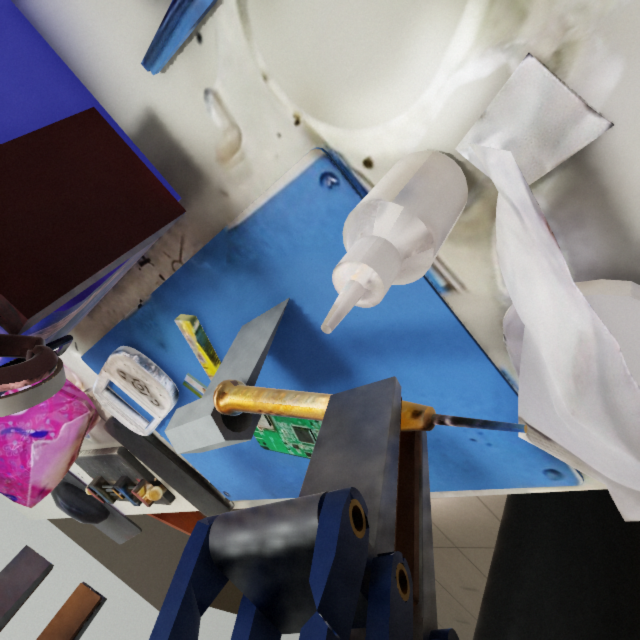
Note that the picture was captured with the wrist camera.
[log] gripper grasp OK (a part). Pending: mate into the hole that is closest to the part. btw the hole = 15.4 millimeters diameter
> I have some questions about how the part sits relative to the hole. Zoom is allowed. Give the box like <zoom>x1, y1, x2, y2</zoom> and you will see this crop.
<zoom>150, 320, 320, 490</zoom>
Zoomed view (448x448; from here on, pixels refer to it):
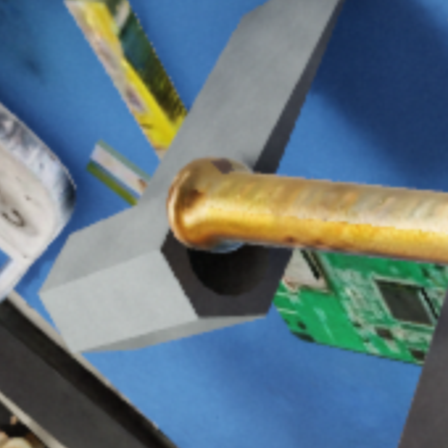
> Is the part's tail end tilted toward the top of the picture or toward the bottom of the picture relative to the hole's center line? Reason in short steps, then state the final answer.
Leading end at [201, 202]
50 mm back along its center line: [412, 225]
If it were straight, that would be at [379, 130]
The difference has a component of 101.5 px toward the bottom of the picture
At about 7.51 px/mm, that's 101.5 / 7.51 = 13.5 mm
Its tail end leans asin(13.5 / 50) = 16° that way, so its leading end points toward the top of the picture
Answer: Down
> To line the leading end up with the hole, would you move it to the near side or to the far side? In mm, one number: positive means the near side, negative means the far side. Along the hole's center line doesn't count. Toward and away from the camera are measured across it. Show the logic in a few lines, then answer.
Leading end at [201, 202], hole at [229, 248]
Gap along the axis ≈ 3.9 mm
Pushed straight in, it lands at [190, 207]
Its miss has a component of 23.8 px to the near side
Scale that way ≈ 5.38 px/mm
Offset = 23.8 / 5.38 = 4.4 mm
Answer: -4.4
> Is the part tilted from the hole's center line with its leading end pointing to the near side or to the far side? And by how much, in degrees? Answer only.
Near side, 1 degree
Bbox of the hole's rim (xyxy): [187, 201, 270, 296]
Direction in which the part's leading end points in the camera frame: [-0.71, 0.05, 0.71]
